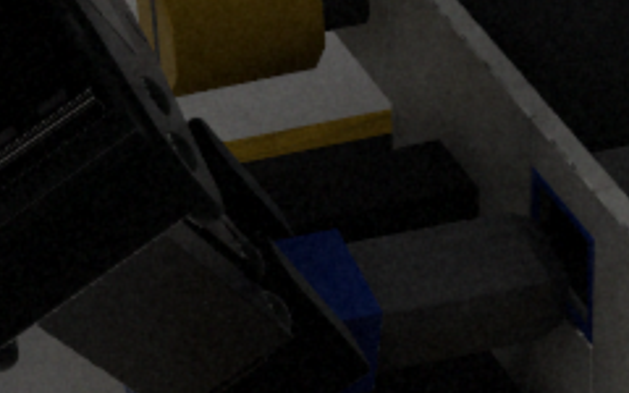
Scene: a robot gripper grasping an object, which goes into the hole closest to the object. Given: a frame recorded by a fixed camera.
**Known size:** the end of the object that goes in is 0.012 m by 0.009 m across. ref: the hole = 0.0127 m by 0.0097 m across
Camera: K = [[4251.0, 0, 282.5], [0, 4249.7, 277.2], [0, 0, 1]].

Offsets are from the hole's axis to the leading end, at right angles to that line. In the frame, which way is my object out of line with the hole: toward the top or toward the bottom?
bottom

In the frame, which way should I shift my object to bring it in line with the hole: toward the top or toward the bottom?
top

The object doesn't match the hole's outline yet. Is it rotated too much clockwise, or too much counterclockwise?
It's rotated too much clockwise.

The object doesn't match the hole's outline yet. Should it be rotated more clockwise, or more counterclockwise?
It should be rotated more counterclockwise.

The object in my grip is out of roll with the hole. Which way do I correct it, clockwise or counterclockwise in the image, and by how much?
Counterclockwise, by 12°.
